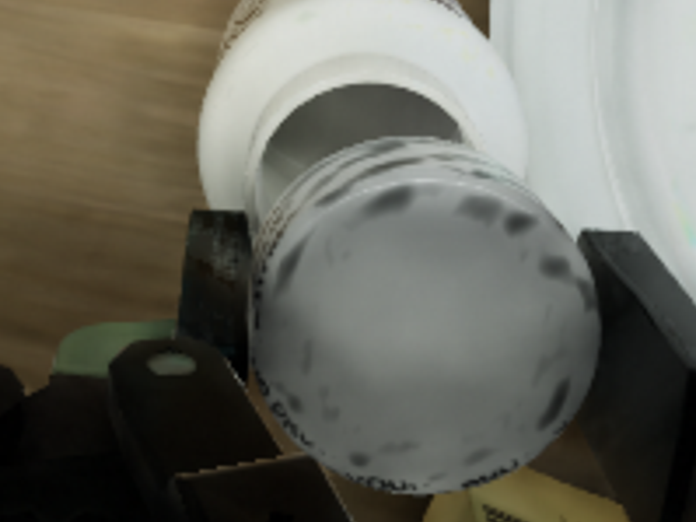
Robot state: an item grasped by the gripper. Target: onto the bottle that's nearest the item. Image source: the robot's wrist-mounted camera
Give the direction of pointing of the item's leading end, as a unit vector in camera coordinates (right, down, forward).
[0.05, -0.23, 0.97]
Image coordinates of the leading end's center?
x=404, y=285
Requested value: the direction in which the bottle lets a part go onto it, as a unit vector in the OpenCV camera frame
[0.10, -0.23, 0.97]
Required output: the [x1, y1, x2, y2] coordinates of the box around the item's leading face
[247, 133, 563, 429]
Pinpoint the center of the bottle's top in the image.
x=368, y=194
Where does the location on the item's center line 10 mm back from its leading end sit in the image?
x=416, y=314
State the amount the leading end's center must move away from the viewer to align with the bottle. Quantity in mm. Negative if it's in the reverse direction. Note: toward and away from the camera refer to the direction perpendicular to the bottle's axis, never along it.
-10.7
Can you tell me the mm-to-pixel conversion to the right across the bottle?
8.1
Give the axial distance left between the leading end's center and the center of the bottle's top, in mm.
5.4
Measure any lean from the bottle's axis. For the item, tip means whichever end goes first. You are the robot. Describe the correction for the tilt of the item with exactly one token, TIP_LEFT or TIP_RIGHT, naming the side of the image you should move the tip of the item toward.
TIP_RIGHT
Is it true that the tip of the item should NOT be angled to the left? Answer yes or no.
yes
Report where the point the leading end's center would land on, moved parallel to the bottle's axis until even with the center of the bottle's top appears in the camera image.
x=401, y=270
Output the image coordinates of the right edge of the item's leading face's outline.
x=561, y=253
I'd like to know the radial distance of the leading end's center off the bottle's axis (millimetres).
10.9
